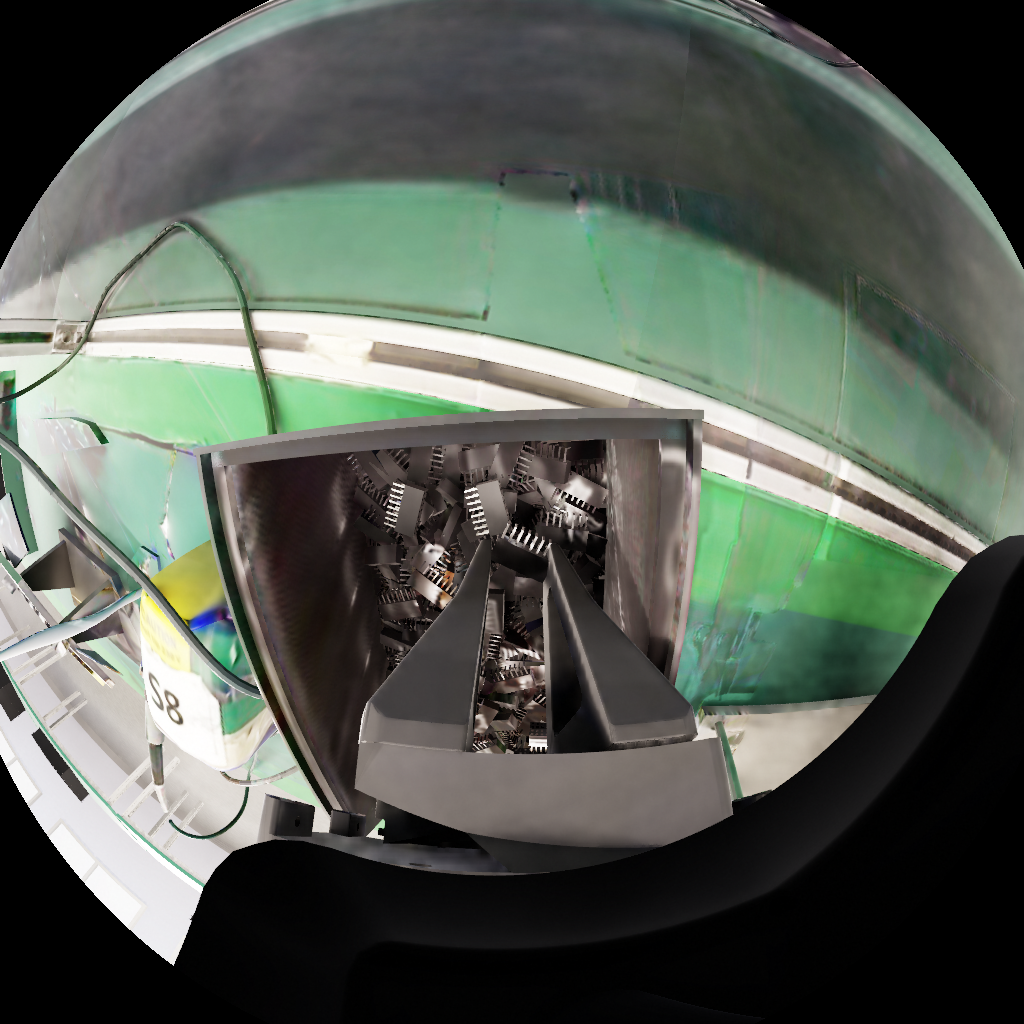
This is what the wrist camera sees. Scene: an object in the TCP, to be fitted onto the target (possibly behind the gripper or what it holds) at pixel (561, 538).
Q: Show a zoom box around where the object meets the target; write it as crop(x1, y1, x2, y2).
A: crop(390, 460, 620, 690)
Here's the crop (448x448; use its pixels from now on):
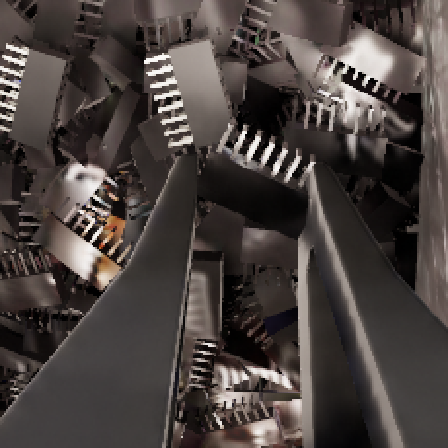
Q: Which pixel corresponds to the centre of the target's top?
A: (333, 153)
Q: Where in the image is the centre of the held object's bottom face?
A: (263, 173)
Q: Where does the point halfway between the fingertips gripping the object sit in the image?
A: (250, 180)
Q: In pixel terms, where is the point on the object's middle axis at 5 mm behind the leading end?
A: (261, 183)
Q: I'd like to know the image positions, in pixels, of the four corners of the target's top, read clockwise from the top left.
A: (285, 126), (387, 138), (381, 179), (280, 167)
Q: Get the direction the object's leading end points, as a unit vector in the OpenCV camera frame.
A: [0.09, -0.27, 0.96]
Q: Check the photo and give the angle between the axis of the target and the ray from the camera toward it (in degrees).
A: 18 deg
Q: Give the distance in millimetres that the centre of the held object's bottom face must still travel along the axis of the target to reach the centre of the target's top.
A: 19.3 mm
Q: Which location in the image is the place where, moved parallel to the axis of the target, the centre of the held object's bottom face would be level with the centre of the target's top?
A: (269, 140)
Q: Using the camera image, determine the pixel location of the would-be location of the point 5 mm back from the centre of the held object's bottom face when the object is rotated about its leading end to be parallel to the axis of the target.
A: (261, 182)
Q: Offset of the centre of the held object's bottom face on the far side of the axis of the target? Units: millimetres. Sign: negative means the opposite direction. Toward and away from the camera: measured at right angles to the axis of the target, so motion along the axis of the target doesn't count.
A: -1.9
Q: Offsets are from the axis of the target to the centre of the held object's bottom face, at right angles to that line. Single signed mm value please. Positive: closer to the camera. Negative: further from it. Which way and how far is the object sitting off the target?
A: 1.9
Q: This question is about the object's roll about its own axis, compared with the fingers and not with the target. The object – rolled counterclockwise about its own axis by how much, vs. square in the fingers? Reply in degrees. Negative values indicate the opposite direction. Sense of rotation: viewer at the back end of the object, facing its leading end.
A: -20
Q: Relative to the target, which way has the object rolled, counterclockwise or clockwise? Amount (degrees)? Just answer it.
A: clockwise, 19 deg
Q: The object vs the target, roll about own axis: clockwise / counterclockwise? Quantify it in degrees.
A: clockwise, 19 deg
